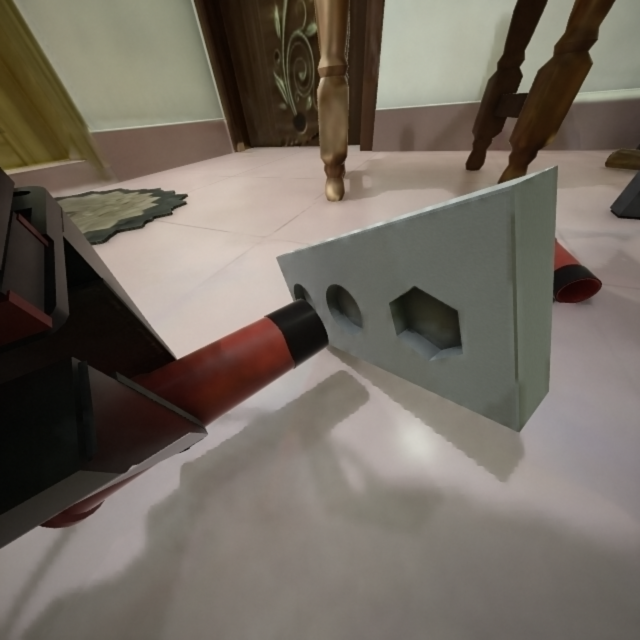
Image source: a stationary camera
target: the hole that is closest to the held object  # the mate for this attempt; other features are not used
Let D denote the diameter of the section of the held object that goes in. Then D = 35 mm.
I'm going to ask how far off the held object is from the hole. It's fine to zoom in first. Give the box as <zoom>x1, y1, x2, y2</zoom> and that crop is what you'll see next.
<zoom>150, 140, 490, 480</zoom>
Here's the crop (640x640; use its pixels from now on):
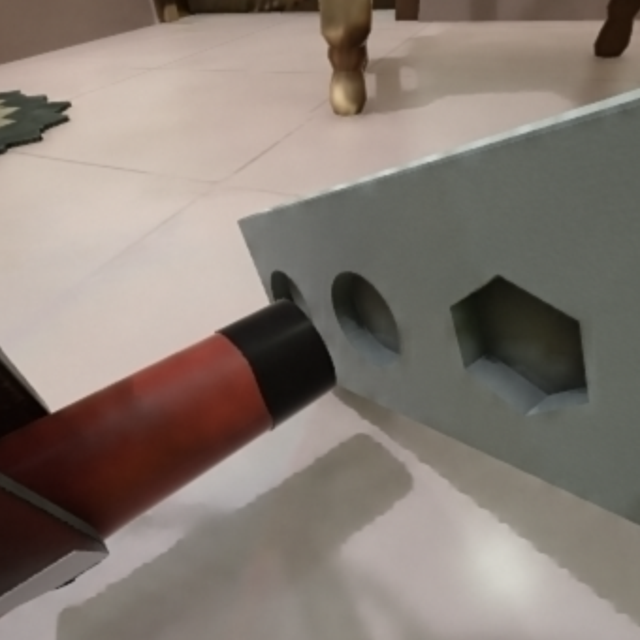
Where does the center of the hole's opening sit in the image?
(363, 320)
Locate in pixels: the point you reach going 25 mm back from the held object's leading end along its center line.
(239, 383)
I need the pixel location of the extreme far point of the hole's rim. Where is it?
(342, 331)
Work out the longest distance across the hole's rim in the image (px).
106
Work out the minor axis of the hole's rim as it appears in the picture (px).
52
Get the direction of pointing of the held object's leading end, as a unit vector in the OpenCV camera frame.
[0.81, -0.47, 0.35]
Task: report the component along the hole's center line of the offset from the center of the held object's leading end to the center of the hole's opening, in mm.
23
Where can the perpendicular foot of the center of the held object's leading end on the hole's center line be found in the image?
(310, 350)
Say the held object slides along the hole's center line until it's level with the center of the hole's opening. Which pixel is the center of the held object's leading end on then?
(358, 316)
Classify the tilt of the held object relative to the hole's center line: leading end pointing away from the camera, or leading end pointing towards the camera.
Towards
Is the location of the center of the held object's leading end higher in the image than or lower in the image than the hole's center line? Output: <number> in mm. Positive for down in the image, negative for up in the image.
-2
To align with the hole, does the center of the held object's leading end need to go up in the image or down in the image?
Down
